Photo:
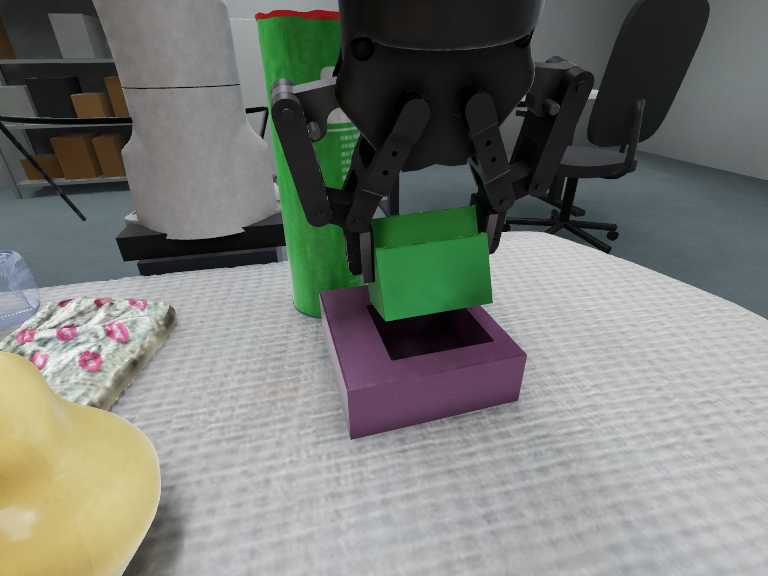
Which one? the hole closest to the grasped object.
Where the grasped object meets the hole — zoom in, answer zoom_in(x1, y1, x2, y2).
zoom_in(340, 160, 580, 400)
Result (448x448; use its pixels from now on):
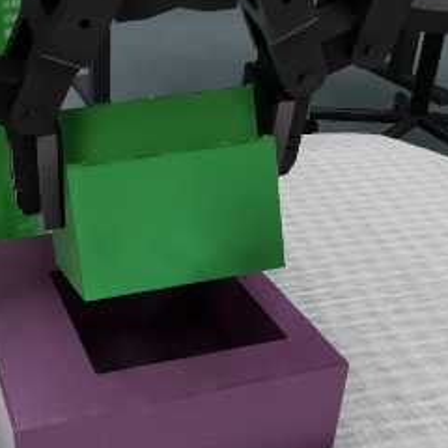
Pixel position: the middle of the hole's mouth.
[159, 302]
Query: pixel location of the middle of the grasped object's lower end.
[159, 265]
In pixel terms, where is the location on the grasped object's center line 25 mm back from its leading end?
[151, 189]
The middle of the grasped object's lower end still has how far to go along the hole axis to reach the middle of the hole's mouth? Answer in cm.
1.44 cm
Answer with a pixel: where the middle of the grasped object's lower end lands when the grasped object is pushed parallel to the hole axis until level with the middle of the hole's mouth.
[158, 302]
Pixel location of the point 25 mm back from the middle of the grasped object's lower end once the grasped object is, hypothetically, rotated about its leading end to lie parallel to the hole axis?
[163, 195]
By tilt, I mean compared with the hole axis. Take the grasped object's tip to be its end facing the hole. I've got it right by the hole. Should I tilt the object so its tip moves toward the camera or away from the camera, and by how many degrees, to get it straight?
Tip away from the camera, 18.1°
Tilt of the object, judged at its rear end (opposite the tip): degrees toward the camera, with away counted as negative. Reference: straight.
-18.1°
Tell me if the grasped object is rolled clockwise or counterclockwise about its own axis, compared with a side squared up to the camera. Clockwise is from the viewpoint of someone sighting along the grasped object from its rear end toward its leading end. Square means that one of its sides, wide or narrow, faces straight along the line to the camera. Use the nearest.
counterclockwise
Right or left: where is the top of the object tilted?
left
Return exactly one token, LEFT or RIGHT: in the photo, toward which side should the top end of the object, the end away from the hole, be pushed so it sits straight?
RIGHT
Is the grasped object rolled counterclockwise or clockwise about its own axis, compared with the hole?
clockwise
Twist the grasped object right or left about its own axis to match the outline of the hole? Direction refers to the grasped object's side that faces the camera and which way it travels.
right
